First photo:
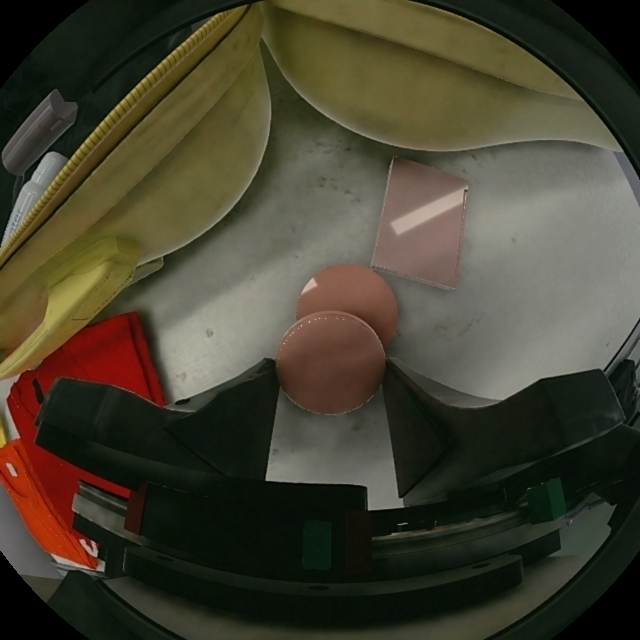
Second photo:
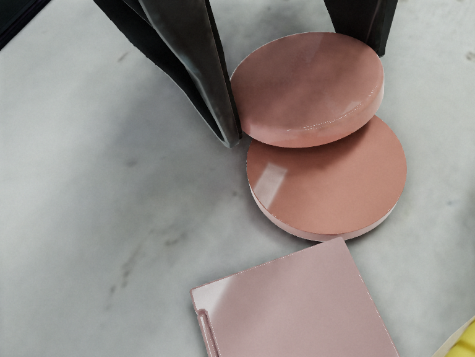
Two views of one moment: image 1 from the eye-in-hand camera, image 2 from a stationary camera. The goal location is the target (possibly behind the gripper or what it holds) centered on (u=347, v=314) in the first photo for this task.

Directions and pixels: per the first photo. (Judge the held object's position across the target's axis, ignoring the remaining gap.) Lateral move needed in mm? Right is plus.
9 mm
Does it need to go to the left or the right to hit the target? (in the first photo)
right
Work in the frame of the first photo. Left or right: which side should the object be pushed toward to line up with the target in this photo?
right
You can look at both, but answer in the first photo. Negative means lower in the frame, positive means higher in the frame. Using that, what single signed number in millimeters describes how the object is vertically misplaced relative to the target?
-25 mm
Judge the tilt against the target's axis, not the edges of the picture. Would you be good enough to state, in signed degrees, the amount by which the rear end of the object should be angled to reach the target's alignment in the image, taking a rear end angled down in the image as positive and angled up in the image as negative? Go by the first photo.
-13.1°
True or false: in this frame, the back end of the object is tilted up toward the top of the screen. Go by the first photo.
False
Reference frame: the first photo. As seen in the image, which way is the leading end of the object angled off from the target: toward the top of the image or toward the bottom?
top
